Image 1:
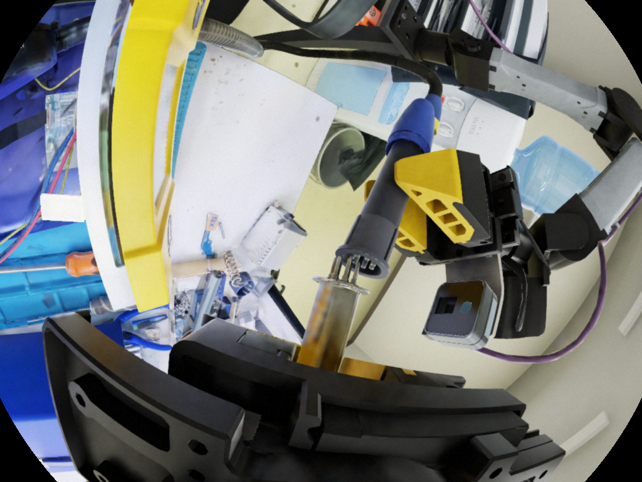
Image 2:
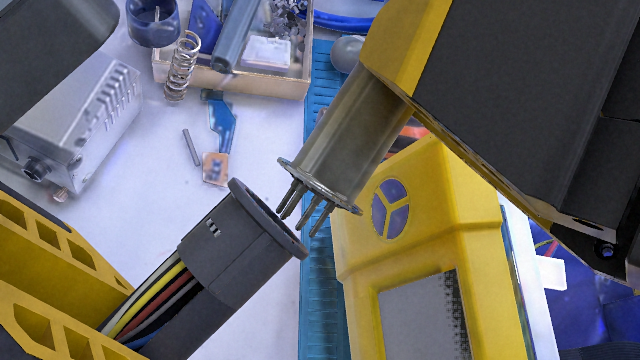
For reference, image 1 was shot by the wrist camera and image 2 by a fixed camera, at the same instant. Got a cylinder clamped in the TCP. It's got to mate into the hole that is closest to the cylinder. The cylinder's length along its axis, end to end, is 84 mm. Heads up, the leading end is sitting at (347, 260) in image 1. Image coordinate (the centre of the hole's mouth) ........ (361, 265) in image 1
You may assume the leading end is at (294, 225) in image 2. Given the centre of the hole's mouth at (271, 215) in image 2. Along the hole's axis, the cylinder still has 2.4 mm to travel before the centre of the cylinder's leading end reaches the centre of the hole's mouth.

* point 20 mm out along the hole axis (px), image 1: (345, 299)
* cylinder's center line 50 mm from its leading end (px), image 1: (319, 357)
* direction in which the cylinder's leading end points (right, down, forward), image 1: [0.28, -0.93, 0.25]
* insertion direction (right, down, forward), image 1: [0.44, -0.81, 0.38]
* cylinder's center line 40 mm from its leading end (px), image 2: (372, 106)
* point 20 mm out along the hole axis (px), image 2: (323, 164)
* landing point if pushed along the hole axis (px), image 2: (288, 231)
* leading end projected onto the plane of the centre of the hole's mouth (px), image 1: (349, 256)

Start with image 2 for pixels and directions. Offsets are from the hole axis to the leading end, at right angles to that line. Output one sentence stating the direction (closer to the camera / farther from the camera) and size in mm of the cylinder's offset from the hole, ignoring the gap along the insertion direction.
The cylinder is 5 mm farther from the camera.

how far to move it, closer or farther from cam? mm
closer, 5 mm

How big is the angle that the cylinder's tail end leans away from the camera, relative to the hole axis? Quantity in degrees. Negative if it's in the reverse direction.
-6

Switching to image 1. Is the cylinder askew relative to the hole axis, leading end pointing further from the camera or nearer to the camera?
nearer
